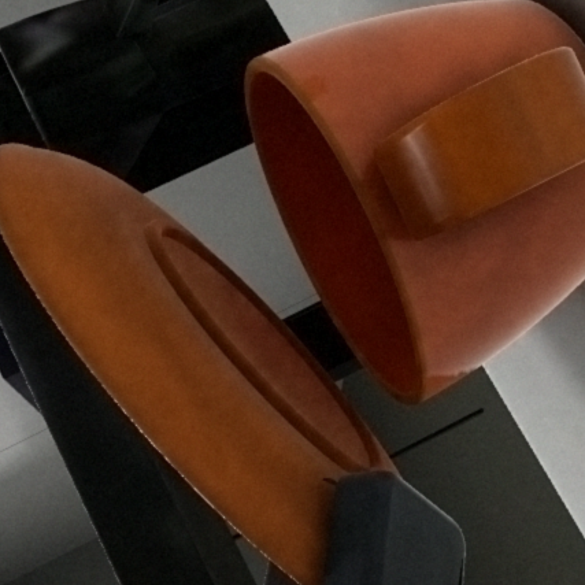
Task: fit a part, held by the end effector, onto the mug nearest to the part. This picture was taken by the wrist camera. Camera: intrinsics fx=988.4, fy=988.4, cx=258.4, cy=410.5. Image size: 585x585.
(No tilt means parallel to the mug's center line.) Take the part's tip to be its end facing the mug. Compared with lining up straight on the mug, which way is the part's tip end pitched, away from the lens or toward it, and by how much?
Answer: Toward the lens, 15°
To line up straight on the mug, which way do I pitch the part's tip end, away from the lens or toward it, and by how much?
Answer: Away from the lens, 15°
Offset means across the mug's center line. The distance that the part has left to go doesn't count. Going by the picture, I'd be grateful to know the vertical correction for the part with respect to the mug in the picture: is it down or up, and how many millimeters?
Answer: Up, 10.8 mm
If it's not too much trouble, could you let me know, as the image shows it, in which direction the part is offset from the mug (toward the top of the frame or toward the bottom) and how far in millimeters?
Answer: Toward the bottom of the frame, 10.8 mm
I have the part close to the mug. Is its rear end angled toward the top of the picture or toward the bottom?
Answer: Bottom
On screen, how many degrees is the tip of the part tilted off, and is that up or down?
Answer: 16°, up
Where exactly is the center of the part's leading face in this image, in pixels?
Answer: (274, 344)
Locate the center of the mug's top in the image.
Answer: (327, 240)
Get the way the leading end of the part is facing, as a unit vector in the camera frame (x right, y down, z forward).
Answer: [0.73, -0.65, -0.21]
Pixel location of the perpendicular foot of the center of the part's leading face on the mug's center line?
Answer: (241, 282)
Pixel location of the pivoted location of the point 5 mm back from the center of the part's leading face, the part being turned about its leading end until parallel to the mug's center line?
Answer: (245, 359)
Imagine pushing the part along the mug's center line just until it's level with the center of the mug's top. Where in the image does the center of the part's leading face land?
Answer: (361, 301)
